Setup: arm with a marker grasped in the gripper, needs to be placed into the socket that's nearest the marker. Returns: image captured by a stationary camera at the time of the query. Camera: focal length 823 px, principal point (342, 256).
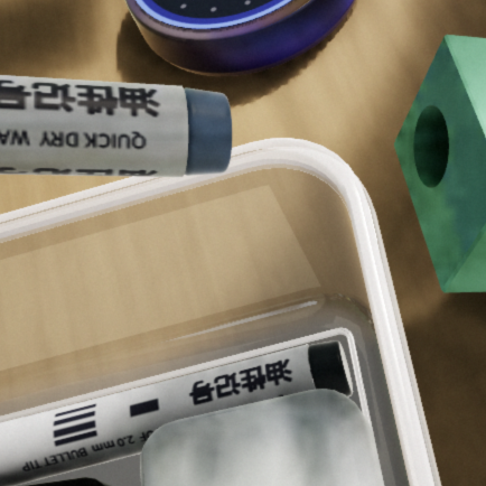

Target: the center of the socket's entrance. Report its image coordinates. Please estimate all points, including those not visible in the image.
(430, 146)
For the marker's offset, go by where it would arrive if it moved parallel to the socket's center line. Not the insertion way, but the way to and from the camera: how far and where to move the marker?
4.0 mm farther from the camera
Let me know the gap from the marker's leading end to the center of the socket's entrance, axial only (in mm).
44.3 mm
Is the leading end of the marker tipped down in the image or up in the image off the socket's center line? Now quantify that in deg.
Up, 0.5°
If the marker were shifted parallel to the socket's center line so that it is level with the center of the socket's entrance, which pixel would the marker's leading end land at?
(439, 143)
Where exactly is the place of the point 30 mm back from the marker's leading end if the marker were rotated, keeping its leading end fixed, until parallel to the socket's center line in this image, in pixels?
(54, 125)
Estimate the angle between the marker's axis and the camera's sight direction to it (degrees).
78.6°
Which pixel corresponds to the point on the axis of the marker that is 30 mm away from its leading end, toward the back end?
(54, 127)
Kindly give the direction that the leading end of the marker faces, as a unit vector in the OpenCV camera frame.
[0.94, -0.01, 0.33]
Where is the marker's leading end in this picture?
(225, 133)
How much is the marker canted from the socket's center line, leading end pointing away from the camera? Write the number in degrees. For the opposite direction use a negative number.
-0.6
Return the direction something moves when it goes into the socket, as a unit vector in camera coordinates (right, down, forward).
[0.94, -0.01, 0.35]
